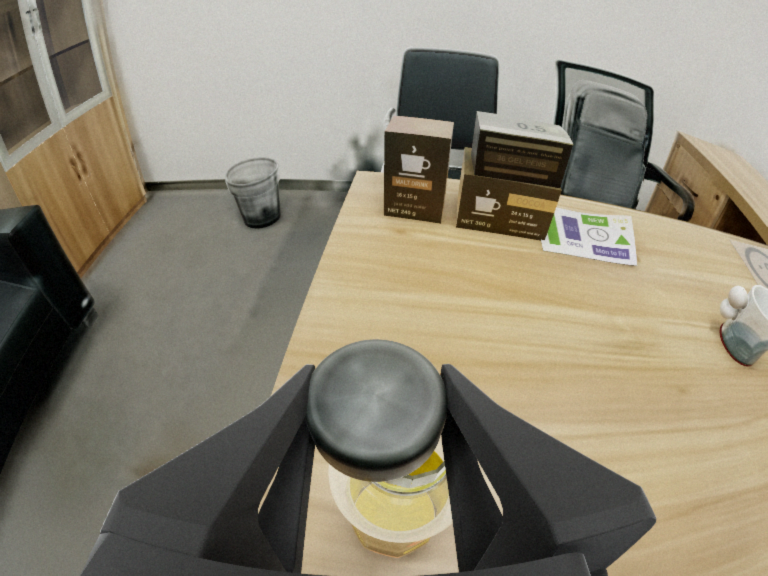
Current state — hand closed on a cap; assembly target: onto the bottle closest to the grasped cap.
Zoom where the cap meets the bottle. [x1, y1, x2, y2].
[230, 260, 500, 530]
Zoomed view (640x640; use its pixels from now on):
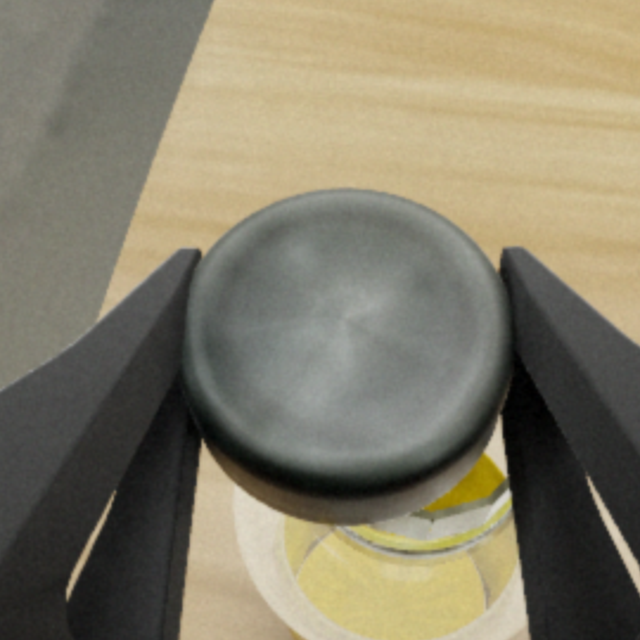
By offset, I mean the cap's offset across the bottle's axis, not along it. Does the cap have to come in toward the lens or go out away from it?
out
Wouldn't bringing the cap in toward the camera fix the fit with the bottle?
No
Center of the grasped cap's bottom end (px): (346, 377)
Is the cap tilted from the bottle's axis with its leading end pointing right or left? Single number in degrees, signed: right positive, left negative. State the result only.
0
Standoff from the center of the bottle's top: 19.1 mm
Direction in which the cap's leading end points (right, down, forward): [0.00, 0.68, 0.73]
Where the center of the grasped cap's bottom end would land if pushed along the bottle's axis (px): (347, 425)
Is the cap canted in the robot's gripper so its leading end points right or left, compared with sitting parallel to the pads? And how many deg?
1° right
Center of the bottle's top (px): (430, 409)
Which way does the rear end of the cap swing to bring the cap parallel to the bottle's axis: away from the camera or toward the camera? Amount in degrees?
1° away
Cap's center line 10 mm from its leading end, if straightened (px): (345, 345)
